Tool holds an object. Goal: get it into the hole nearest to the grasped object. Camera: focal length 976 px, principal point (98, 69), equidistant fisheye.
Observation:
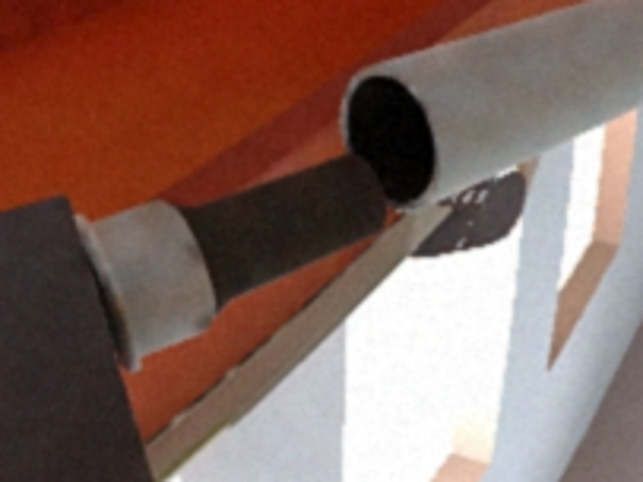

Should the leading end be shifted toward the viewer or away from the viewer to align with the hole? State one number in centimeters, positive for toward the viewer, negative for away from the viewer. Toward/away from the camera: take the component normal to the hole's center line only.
0.0

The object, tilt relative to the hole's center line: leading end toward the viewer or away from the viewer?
toward

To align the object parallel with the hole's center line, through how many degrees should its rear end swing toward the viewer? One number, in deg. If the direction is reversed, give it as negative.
+13

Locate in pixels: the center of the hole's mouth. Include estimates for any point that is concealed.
(388, 140)

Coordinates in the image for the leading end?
(367, 190)

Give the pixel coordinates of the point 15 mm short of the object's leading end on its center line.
(226, 247)

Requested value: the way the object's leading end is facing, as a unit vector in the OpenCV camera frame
[0.93, -0.31, 0.19]

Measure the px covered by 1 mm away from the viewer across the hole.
6.3

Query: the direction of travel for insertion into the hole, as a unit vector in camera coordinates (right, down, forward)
[0.89, -0.23, 0.40]

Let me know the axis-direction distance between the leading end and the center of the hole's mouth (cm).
0.5 cm

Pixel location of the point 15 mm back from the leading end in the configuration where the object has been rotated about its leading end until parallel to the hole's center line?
(239, 241)

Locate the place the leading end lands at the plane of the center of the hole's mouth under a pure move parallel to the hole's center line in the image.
(403, 176)
